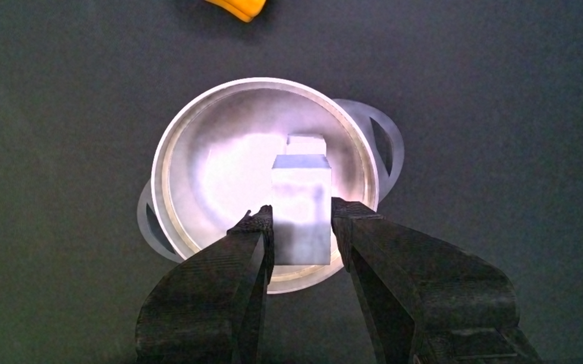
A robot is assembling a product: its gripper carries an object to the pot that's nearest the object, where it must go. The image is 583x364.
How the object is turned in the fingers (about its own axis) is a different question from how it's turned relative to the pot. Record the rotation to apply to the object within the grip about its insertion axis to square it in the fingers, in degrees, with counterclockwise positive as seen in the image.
+3°
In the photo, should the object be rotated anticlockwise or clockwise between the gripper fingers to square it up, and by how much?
It should be rotated 3° anticlockwise between the fingers.
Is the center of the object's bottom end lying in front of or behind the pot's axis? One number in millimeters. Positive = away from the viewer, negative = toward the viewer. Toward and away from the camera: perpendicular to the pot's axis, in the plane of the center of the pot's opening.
-8
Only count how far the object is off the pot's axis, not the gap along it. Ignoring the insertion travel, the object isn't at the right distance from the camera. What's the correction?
Move it farther from the camera.
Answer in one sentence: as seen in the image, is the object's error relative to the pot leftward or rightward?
Its error is rightward.
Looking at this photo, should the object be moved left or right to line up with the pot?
It should be moved left.
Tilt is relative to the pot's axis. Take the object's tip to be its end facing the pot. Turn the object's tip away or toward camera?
toward
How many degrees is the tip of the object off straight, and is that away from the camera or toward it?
4°, away from the camera
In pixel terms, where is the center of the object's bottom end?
(300, 193)
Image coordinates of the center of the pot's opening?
(264, 196)
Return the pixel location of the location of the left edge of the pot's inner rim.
(154, 183)
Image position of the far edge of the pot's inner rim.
(255, 289)
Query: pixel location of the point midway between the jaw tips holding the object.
(302, 209)
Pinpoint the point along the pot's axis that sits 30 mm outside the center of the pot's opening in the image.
(258, 220)
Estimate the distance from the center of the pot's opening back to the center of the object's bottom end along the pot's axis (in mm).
11
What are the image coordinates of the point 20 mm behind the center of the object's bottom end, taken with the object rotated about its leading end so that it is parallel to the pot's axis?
(301, 209)
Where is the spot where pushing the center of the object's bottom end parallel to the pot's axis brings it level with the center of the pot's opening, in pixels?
(300, 186)
